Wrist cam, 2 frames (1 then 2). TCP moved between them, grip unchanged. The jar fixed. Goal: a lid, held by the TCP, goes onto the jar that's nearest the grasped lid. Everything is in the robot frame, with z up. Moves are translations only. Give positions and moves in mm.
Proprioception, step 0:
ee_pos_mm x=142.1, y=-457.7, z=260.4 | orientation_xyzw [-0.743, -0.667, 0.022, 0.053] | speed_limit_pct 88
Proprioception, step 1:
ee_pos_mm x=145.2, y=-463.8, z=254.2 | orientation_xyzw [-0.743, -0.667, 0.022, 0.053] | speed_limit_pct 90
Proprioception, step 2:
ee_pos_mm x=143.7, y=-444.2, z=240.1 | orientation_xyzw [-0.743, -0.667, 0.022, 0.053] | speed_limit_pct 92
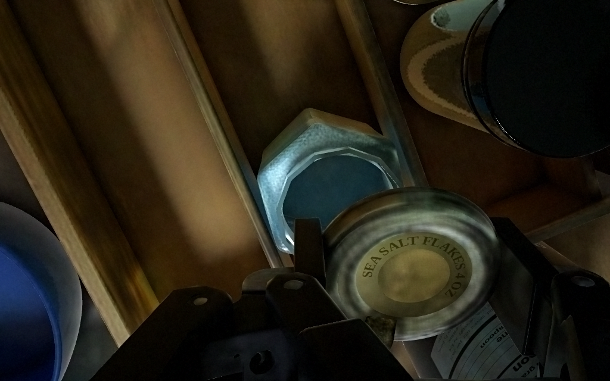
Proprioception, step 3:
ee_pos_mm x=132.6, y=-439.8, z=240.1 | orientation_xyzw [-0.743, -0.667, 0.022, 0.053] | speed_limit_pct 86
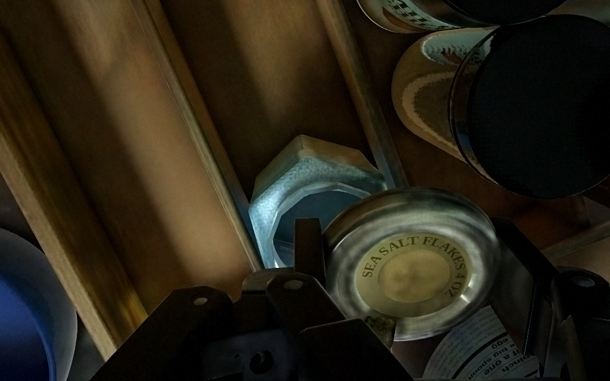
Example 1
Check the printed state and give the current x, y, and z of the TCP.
x=132.6, y=-439.8, z=240.1
